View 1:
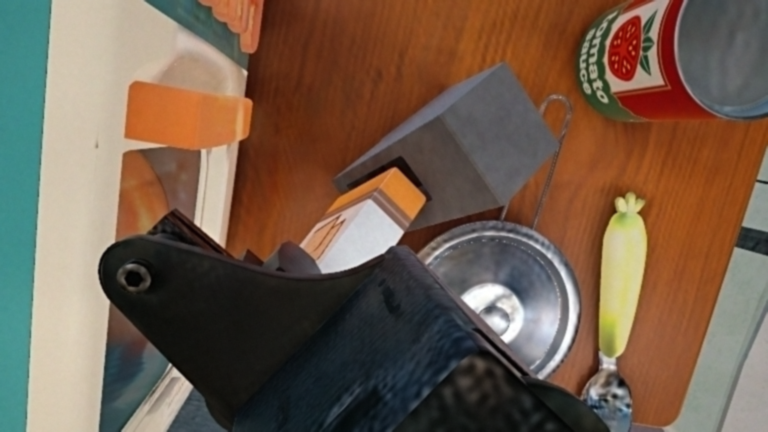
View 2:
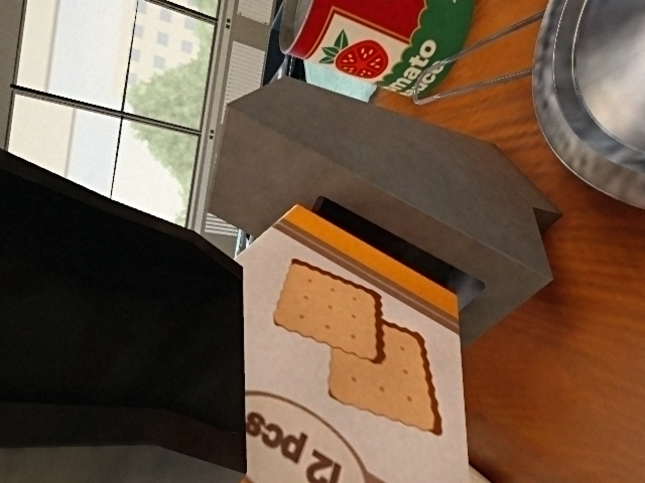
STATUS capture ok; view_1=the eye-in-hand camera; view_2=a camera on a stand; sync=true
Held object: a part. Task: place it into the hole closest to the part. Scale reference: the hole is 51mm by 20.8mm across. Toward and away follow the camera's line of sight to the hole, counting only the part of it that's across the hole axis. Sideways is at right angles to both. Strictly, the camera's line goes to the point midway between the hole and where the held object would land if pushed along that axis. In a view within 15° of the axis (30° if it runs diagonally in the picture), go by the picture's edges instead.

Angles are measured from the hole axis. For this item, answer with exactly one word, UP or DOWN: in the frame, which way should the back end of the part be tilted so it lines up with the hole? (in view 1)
UP

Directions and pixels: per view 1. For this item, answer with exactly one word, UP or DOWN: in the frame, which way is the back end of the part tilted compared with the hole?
DOWN

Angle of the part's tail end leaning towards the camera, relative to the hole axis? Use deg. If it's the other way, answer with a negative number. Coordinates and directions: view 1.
+1.4

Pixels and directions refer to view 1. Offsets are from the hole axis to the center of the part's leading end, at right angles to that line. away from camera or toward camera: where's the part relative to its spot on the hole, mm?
toward camera, 5.6 mm

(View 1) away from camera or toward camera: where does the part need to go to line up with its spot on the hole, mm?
away from camera, 5.6 mm
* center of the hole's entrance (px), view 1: [385, 191]
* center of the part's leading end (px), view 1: [380, 196]
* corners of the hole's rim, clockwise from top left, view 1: [345, 185], [401, 155], [433, 199], [372, 221]
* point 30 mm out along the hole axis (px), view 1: [334, 235]
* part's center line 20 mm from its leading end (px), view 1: [352, 232]
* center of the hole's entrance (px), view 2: [384, 264]
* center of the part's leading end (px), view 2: [361, 270]
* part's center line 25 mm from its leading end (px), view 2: [337, 327]
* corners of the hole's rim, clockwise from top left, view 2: [319, 193], [488, 285], [443, 326], [295, 245]
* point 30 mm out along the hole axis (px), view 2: [360, 347]
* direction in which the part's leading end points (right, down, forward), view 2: [0.30, -0.41, 0.86]
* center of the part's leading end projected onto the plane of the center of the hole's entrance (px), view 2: [366, 256]
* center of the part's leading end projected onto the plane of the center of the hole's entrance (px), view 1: [390, 187]
